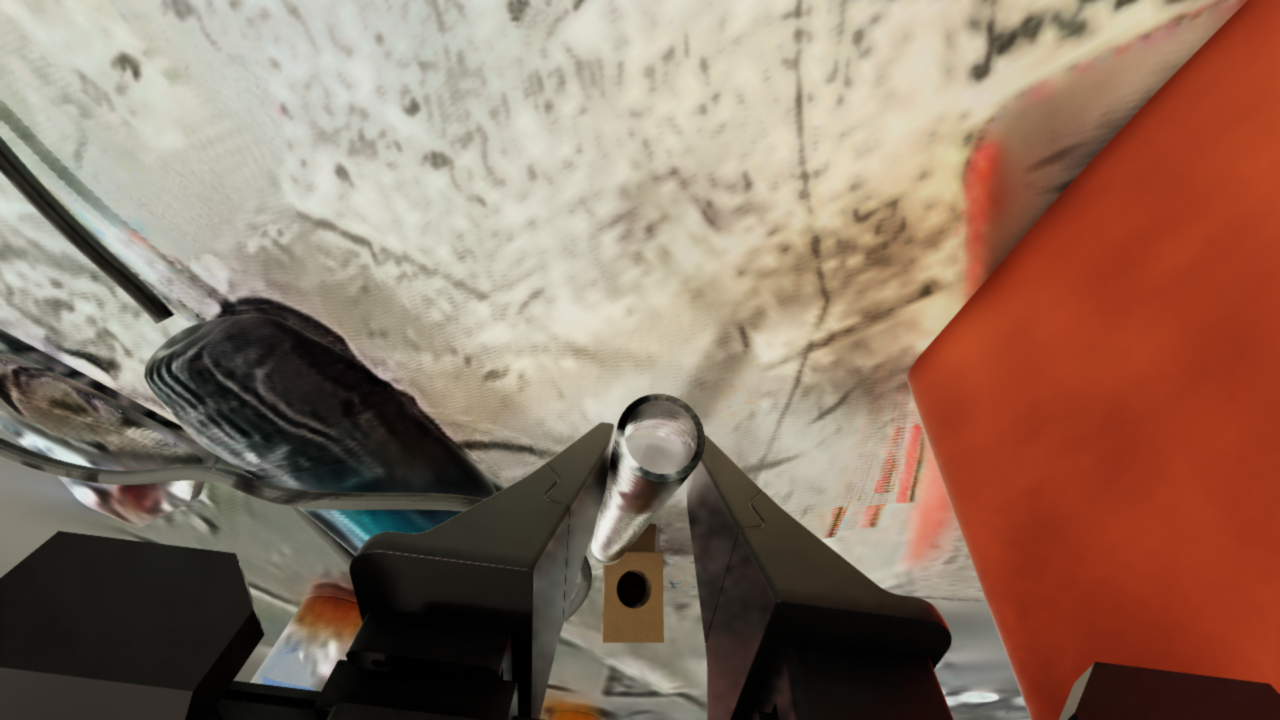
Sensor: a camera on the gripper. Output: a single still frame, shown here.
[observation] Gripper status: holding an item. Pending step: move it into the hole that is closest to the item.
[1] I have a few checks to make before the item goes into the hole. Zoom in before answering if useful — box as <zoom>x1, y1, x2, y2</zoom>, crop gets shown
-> <zoom>500, 480, 680, 660</zoom>
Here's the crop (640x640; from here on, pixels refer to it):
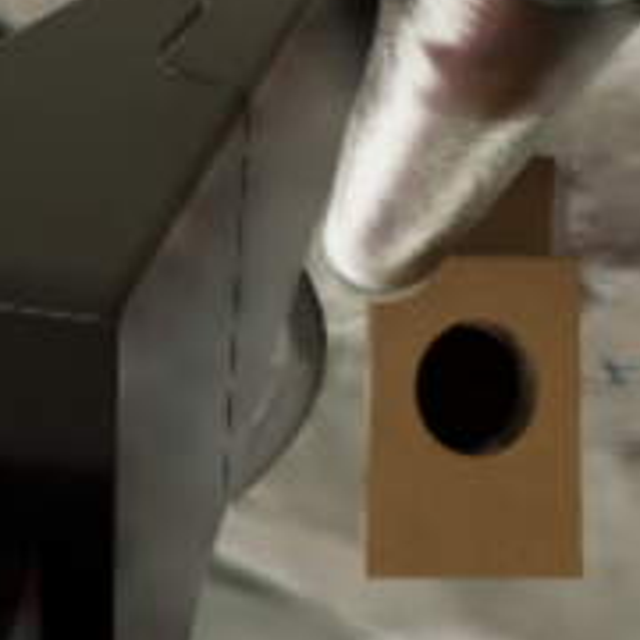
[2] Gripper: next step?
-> Tilt the item's tail end 2 degrees toward the bottom of the picture, pivoting on its leading end. Move the item 18.2 mm to the right and 25.1 mm toward the bottom of the picture. Then guide it straight in.
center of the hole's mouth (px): (477, 387)
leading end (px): (383, 237)
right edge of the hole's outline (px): (540, 387)
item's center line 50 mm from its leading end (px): (400, 204)
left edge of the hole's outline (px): (414, 387)
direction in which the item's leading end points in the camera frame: [-0.10, 0.41, 0.90]
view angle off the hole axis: 4 degrees
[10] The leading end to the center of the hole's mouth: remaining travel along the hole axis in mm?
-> Hard to tell from nearly end-on: probably 3 to 43 mm. A side view would settle it.
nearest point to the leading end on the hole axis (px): (483, 387)
